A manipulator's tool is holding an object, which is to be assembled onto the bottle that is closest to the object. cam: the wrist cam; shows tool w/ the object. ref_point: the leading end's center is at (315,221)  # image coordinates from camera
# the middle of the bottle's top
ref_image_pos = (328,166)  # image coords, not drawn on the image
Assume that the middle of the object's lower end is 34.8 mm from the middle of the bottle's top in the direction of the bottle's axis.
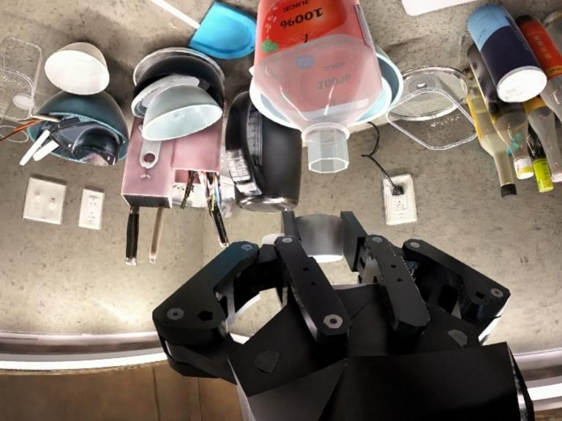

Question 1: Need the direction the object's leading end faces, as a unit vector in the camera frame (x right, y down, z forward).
[0.00, -0.95, 0.31]
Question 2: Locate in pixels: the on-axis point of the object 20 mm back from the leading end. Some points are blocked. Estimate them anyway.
(316,253)
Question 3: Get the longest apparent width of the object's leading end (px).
52 px
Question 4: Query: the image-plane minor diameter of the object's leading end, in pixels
14 px
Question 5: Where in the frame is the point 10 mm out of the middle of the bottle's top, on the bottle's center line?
(329,180)
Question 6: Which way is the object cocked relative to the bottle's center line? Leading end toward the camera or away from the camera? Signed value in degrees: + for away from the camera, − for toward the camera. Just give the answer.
+5.2
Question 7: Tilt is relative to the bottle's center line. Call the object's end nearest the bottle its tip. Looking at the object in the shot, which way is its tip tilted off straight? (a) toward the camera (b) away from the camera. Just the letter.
b
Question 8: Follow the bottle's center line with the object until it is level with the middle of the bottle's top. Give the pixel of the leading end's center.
(313,168)
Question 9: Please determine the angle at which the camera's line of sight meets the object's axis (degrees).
74.5°
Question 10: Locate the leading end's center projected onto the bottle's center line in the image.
(331,219)
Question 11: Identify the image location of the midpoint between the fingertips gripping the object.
(315,225)
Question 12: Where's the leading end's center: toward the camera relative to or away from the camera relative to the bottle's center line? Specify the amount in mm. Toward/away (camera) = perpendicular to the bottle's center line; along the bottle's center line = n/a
Away, 2.5 mm
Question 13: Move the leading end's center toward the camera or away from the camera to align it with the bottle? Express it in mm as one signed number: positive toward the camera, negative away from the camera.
+2.5
